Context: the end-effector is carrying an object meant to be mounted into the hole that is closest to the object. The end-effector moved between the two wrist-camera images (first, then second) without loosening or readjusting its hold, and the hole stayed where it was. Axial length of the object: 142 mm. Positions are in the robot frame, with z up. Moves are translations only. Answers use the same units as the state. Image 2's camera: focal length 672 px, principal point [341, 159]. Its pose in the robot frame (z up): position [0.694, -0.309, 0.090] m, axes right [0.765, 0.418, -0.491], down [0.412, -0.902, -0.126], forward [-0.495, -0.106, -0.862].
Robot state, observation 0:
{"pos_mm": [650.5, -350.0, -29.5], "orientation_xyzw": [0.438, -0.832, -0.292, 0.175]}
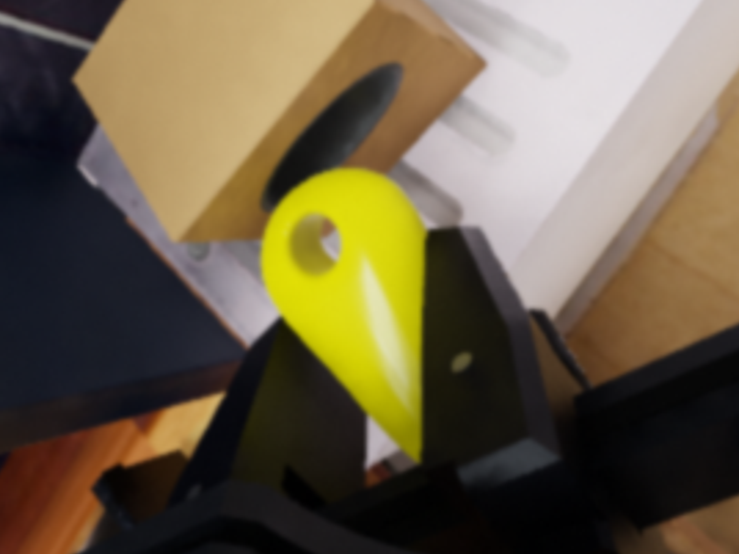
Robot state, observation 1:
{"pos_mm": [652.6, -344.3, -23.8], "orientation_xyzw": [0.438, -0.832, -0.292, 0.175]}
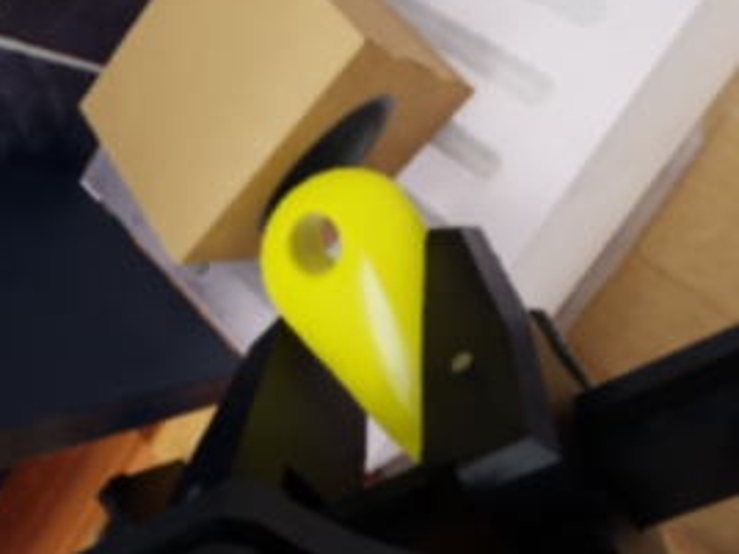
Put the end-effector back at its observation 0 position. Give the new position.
[650.5, -350.0, -29.5]
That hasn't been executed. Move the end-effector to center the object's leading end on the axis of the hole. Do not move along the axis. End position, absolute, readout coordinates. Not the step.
[653.6, -341.5, -33.1]
